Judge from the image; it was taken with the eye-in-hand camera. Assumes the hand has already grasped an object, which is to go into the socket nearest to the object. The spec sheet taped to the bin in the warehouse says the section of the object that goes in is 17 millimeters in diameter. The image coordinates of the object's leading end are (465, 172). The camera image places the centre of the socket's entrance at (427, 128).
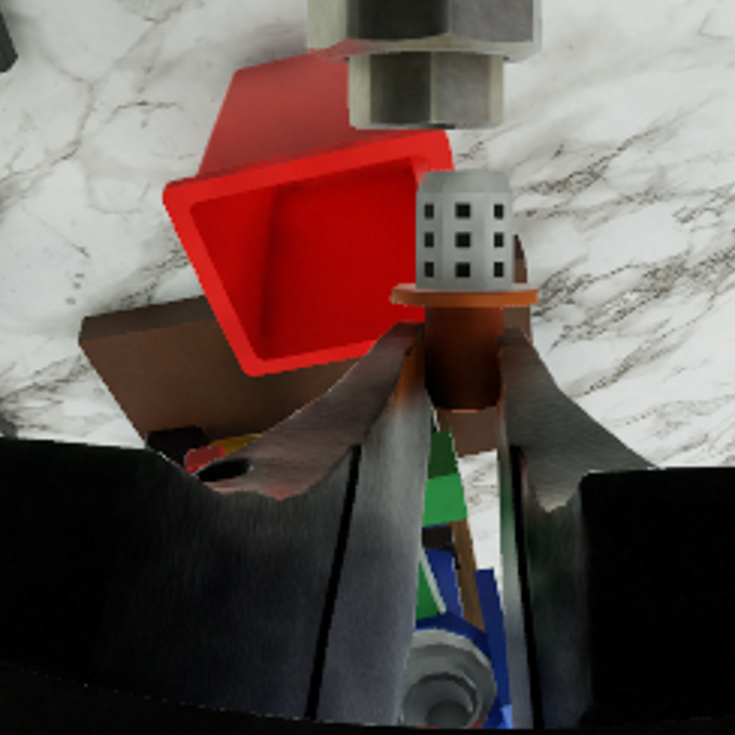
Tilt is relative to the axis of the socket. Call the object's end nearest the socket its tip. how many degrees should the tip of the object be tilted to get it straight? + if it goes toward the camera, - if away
+7°
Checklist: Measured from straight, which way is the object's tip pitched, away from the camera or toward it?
The tip is pitched 7° away from the camera.
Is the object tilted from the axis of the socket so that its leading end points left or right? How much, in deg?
Right, 1°
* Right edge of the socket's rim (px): (480, 128)
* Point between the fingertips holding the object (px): (464, 315)
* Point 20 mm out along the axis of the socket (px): (428, 240)
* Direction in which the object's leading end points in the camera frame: [0.00, -1.00, 0.03]
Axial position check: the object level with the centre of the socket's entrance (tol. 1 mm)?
No
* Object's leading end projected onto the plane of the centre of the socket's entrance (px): (465, 128)
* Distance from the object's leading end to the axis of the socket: 6.8 mm
